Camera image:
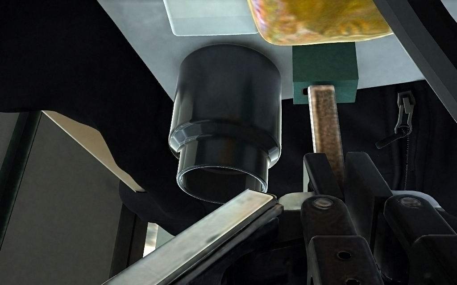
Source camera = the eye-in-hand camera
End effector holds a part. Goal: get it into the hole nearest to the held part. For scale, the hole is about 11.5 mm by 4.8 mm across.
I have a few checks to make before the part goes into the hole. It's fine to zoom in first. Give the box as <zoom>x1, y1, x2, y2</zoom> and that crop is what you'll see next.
<zoom>260, 40, 380, 160</zoom>
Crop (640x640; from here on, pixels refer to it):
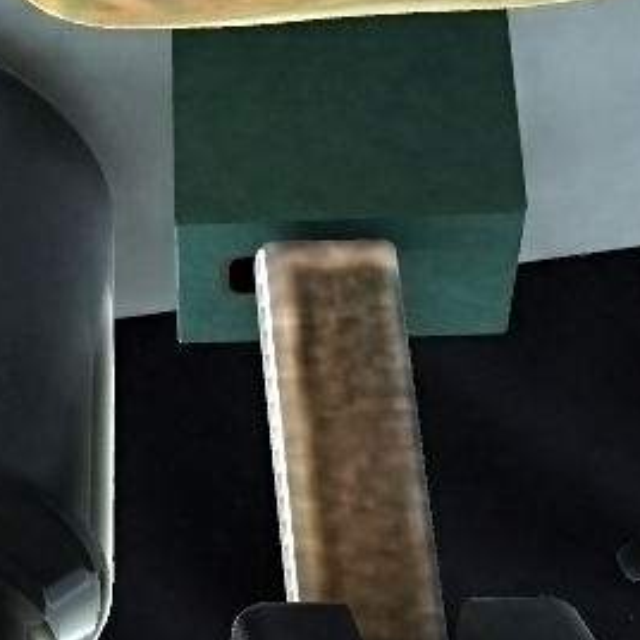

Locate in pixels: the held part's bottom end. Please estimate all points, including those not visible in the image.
(323, 250)

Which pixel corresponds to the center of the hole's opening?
(302, 273)

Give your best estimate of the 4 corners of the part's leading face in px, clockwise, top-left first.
(256, 237), (396, 233), (389, 262), (251, 267)

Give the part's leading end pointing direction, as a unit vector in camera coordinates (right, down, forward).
[0.00, -0.87, 0.49]

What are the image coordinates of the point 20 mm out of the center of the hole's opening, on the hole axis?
(313, 489)

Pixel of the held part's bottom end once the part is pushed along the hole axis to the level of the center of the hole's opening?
(322, 237)

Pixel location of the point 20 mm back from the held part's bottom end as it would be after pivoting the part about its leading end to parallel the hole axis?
(334, 470)

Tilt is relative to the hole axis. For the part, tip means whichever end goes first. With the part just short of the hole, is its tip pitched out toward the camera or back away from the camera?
Out toward the camera

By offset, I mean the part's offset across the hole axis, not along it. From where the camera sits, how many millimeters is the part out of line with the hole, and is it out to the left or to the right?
1.6 mm, to the right

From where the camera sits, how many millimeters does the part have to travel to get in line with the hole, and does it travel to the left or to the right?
1.6 mm, to the left

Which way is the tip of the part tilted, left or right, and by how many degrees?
Left, 3 degrees

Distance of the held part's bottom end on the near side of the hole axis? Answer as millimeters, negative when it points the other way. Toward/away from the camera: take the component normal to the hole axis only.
4.5

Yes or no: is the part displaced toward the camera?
Yes

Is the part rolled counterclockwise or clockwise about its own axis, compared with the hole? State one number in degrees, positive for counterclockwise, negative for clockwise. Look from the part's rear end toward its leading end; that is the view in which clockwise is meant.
-4

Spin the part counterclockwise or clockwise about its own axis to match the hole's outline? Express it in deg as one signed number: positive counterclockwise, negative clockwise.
4
